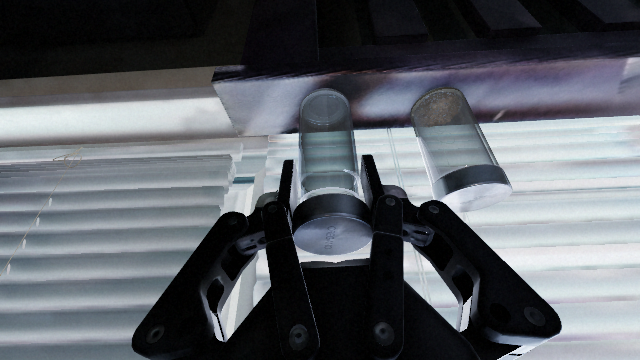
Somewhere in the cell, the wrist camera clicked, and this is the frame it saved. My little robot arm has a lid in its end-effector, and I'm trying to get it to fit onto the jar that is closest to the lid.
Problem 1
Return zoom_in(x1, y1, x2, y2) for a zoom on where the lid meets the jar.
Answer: zoom_in(230, 130, 380, 280)
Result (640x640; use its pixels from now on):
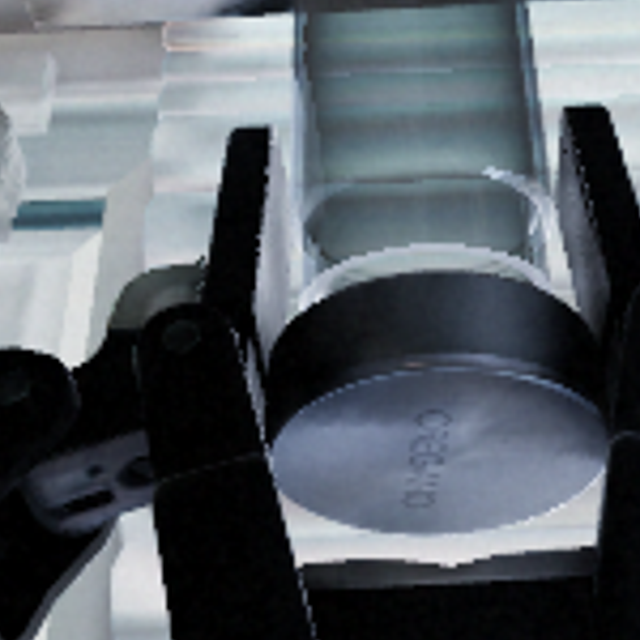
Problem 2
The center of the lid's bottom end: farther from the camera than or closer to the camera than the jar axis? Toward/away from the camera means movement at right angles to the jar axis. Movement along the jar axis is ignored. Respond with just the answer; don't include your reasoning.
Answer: closer
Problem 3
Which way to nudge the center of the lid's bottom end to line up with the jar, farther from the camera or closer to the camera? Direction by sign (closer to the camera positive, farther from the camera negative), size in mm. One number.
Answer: -13
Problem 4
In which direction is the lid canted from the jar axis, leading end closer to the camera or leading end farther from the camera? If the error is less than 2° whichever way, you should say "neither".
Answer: farther
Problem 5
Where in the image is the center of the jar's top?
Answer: (426, 305)
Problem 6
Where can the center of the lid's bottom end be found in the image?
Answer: (432, 371)
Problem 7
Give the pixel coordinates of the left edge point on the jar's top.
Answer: (300, 311)
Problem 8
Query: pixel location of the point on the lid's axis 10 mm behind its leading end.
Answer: (436, 437)
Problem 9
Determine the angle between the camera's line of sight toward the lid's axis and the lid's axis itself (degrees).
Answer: 57°
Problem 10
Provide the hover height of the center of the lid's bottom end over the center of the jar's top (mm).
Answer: 16 mm
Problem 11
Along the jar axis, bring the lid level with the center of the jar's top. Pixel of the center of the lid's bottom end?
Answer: (427, 266)
